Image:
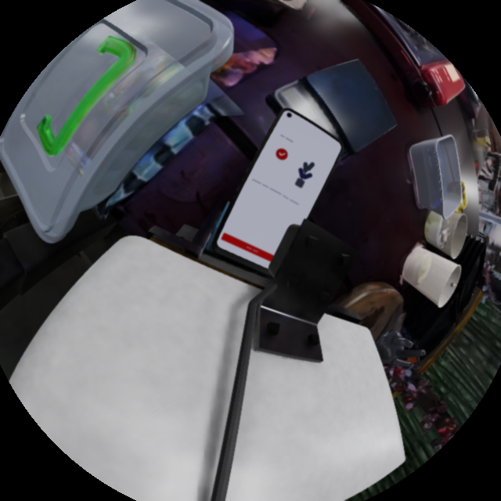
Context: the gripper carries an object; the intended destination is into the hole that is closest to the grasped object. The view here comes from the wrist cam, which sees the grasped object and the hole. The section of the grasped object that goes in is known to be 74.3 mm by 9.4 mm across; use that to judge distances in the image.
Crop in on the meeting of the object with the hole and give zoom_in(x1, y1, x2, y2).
zoom_in(100, 90, 380, 370)
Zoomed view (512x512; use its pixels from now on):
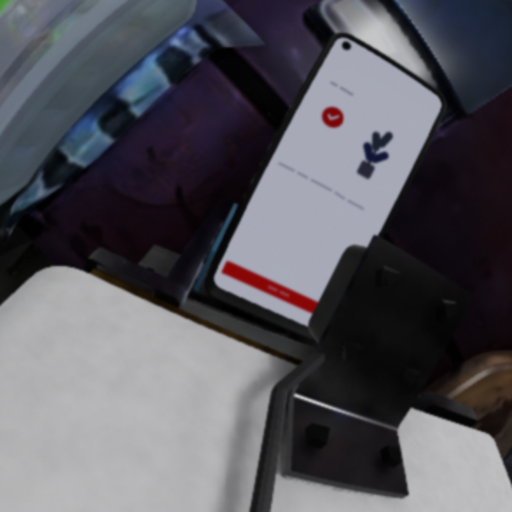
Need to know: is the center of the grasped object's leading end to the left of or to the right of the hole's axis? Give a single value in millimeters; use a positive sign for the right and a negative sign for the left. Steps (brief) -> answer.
Leading end at (262, 318), hole at (226, 308)
Gap along the axis ≈ 5.7 mm
Pushed straight in, it lands at (258, 327)
Its miss has a component of 37.3 px to the right
Scale that way ≈ 1.8 px/mm
Offset = 37.3 / 1.8 = 20.7 mm
So: 20.7
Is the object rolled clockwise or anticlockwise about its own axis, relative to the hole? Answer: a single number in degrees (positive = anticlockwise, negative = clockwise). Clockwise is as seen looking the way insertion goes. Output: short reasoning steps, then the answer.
Across its leading end, its midline runs from (206, 294) to (315, 341)
Matched to the hole, that would run from (206, 295) to (314, 339)
So it's rolled about 4° clockwise
So: -4
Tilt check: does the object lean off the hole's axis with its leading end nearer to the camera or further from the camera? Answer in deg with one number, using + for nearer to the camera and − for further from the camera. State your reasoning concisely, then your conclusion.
If it were straight, the object would be seen about 70° from end-on
It's seen about 72° from end-on
Its back end leans 72 - 70 = 2° further from the camera, so its leading end points nearer to the camera
So: 2
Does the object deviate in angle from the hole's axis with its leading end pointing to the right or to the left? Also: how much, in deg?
left, 1 deg
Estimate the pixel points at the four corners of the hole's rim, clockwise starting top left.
(164, 280), (284, 326), (287, 335), (161, 287)
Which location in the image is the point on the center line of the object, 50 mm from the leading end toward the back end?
(305, 236)
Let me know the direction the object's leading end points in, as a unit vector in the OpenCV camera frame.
[-0.45, 0.86, 0.23]
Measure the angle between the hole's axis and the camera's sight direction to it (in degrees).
69 deg
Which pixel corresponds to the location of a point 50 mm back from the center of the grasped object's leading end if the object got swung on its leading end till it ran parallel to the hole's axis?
(303, 236)
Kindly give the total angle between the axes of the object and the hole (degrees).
2 deg
